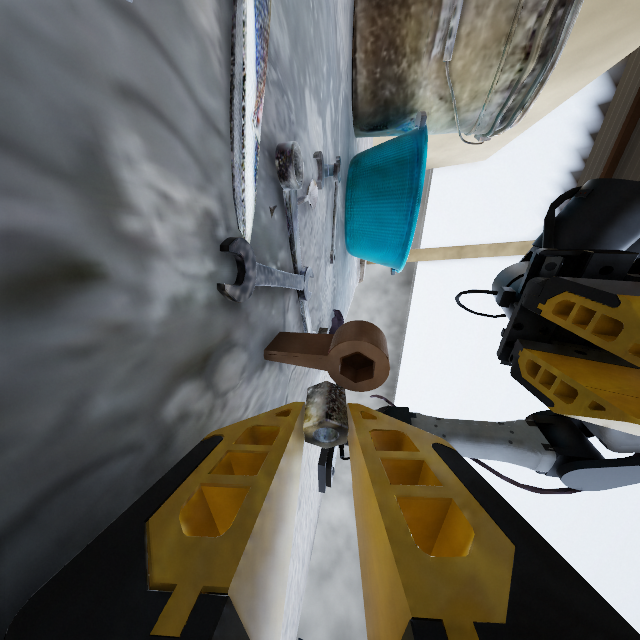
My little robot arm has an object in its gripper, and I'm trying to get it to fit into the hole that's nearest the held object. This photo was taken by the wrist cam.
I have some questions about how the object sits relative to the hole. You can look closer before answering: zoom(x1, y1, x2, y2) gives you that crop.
zoom(250, 320, 390, 460)
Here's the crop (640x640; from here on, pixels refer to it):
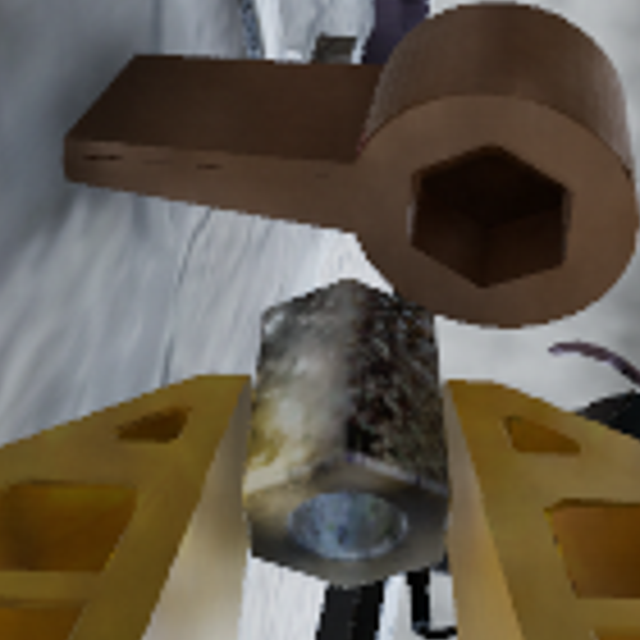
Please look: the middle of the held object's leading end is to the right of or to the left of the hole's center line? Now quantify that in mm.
Left, 12.3 mm
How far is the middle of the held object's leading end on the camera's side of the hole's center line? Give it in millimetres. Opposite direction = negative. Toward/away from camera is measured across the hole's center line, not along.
-4.9
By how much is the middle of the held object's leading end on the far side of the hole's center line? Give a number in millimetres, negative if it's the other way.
4.9
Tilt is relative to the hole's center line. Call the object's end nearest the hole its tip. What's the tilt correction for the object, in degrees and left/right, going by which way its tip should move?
11.2° right
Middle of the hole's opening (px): (487, 218)
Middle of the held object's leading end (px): (348, 344)
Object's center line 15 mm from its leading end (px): (347, 485)
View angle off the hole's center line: 37.7°
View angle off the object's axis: 51.3°
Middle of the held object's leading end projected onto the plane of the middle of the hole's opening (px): (378, 229)
